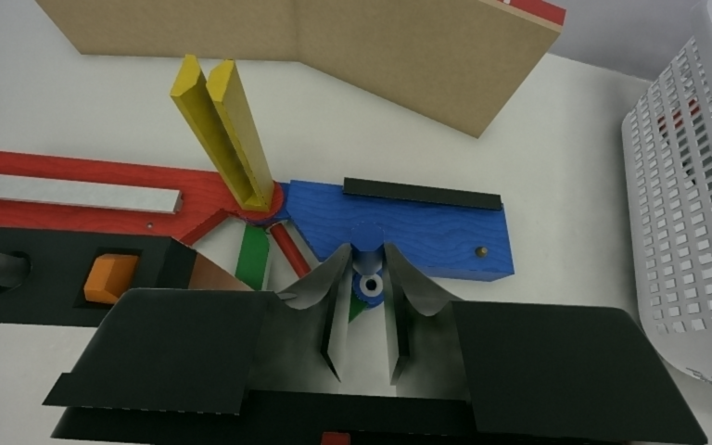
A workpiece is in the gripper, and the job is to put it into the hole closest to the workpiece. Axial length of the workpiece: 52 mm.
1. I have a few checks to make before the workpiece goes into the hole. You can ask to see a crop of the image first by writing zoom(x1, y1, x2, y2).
zoom(320, 240, 420, 340)
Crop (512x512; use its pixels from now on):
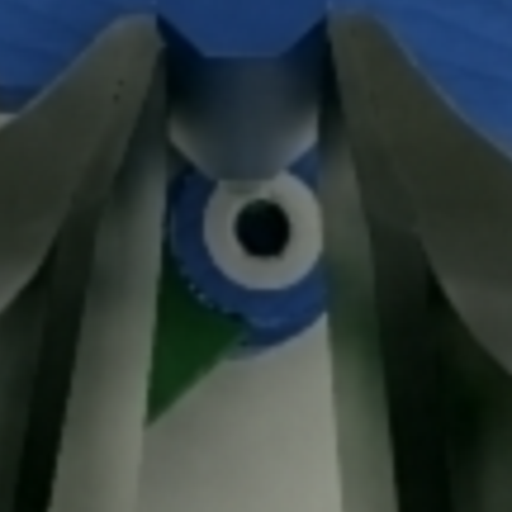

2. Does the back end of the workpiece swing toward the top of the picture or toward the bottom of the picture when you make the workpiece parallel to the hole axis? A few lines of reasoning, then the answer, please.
Lower end at [242, 189]
30 mm back along its center line: [242, 84]
If it were straight, that would be at [284, 132]
The difference has a component of 48.1 px toward the top of the picture
At about 9.24 px/mm, that's 48.1 / 9.24 = 5.2 mm
Its back end leans asin(5.2 / 30) = 10° that way, so its lower end points toward the bottom of the picture
So: down

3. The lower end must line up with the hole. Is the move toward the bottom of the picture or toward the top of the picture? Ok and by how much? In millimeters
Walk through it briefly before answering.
Lower end at [242, 189], hole at [263, 227]
Gap along the axis ≈ 11.5 mm
Pushed straight in, it lands at [229, 206]
Its miss has a component of 20.4 px toward the top of the picture
Scale that way ≈ 7.65 px/mm
Offset = 20.4 / 7.65 = 2.7 mm
So: 2.7 mm down

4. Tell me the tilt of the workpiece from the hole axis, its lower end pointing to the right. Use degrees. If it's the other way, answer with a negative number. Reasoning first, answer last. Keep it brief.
Lower end at [242, 189]
30 mm back along its center line: [242, 84]
If it were straight, that would be at [284, 132]
The difference has a component of 40.3 px to the left
At about 9.34 px/mm, that's 40.3 / 9.34 = 4.3 mm
Its back end leans asin(4.3 / 30) = 8° that way, so its lower end points to the right
So: +8
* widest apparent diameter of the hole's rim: 67 px
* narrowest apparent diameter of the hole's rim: 63 px
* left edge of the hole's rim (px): [231, 226]
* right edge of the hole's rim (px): [296, 228]
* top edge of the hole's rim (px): [263, 194]
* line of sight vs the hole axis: 14 deg
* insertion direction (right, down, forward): [-0.11, 0.38, 0.92]
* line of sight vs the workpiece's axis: 21 deg
